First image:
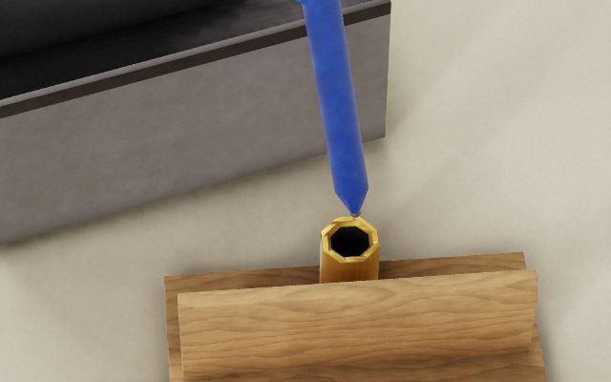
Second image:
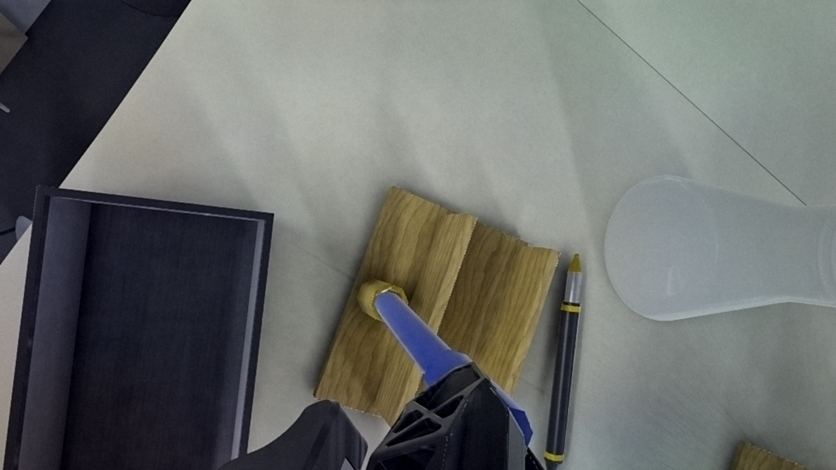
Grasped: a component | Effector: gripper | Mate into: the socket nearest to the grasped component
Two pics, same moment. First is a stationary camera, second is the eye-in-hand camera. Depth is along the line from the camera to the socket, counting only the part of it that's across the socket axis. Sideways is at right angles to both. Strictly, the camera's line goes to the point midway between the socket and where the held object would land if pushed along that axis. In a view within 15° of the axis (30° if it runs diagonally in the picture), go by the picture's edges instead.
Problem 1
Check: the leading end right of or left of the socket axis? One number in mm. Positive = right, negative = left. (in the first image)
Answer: 2
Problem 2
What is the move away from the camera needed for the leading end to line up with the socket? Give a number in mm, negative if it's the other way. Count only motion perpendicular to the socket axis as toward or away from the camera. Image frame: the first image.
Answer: -7
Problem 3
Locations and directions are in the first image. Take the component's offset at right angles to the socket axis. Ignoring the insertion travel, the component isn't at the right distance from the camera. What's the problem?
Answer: It's too far from the camera.
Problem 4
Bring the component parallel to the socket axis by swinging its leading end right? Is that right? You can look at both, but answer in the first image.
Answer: no
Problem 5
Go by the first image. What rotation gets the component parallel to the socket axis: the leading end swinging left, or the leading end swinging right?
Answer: left
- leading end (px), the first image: x=356, y=215
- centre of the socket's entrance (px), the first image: x=350, y=239
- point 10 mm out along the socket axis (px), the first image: x=350, y=218
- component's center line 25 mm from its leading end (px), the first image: x=347, y=162
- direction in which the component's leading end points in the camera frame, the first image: [0.12, 0.61, 0.78]
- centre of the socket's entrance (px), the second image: x=389, y=303
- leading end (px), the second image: x=380, y=295
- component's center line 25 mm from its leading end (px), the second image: x=392, y=309
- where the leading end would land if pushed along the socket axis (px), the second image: x=378, y=294
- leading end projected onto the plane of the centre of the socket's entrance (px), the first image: x=355, y=221
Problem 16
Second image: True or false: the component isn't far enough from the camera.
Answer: True
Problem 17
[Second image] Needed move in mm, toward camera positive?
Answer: -7 mm
